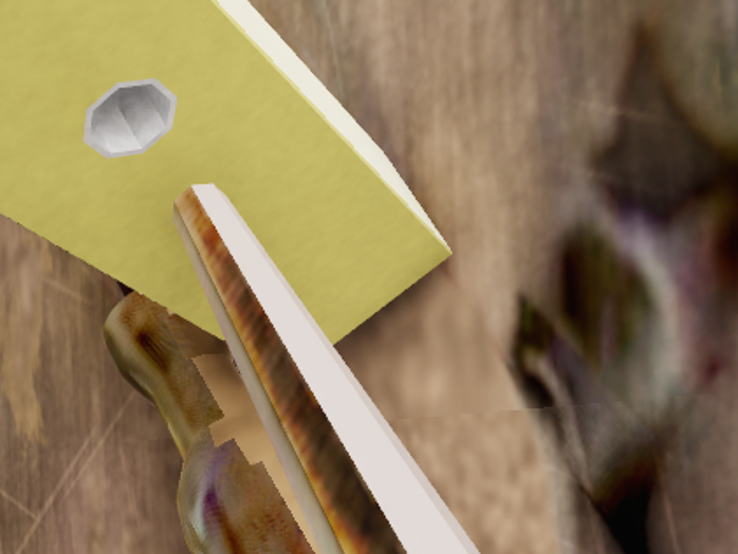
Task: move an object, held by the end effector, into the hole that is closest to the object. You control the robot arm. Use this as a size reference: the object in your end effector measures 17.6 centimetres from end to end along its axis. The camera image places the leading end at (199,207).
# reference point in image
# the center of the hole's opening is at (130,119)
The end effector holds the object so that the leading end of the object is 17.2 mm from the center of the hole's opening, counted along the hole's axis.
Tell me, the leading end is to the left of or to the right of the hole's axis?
right
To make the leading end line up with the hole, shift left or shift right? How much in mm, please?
1.7 mm left
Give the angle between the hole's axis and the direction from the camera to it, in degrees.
47.4
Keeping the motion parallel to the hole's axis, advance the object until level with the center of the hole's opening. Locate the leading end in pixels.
(134,95)
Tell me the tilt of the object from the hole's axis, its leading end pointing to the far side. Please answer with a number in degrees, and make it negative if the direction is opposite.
13.4
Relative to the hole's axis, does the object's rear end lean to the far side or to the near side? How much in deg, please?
13.4 degrees to the near side
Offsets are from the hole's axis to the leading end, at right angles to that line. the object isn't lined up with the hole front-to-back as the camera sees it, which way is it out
forward, toward the camera
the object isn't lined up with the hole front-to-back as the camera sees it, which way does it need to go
back, away from the camera
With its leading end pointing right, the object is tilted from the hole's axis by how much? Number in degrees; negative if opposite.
0.3
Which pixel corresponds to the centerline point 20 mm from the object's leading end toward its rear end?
(269,331)
